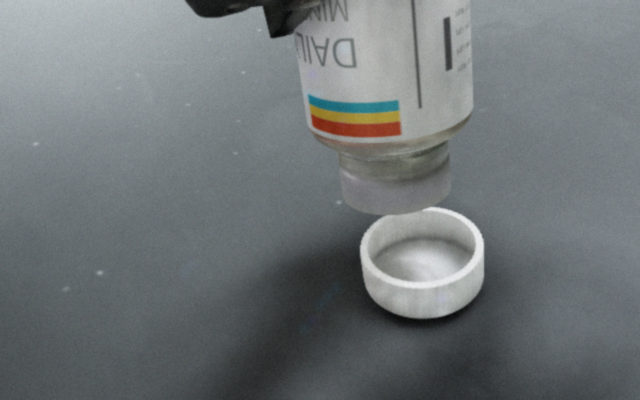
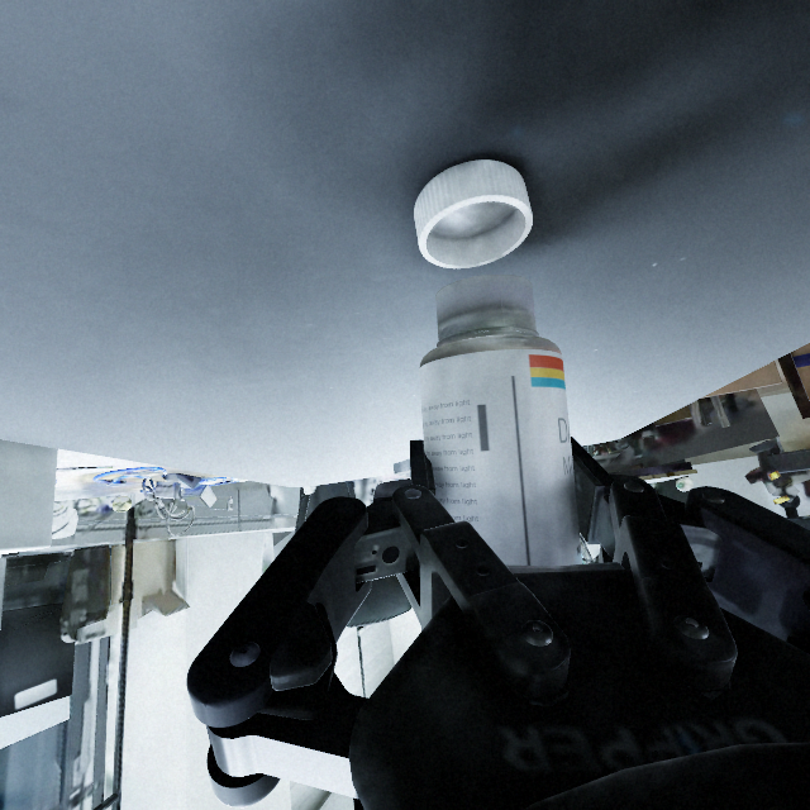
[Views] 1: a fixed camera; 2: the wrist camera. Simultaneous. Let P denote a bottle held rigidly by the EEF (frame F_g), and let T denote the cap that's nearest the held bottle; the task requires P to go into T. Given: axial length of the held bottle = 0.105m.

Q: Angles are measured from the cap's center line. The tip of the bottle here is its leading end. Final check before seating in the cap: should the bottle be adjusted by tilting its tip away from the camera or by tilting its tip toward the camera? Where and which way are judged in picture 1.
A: It should be adjusted by tilting its tip 10° away from the camera.
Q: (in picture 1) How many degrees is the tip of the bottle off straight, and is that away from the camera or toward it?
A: 10°, toward the camera
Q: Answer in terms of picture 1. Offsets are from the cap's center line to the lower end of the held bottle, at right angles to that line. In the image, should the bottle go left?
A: No
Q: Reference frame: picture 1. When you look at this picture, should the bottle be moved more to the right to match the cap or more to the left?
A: right
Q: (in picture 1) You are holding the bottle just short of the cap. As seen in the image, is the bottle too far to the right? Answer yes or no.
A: No
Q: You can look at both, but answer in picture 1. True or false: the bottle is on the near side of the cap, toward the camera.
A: False
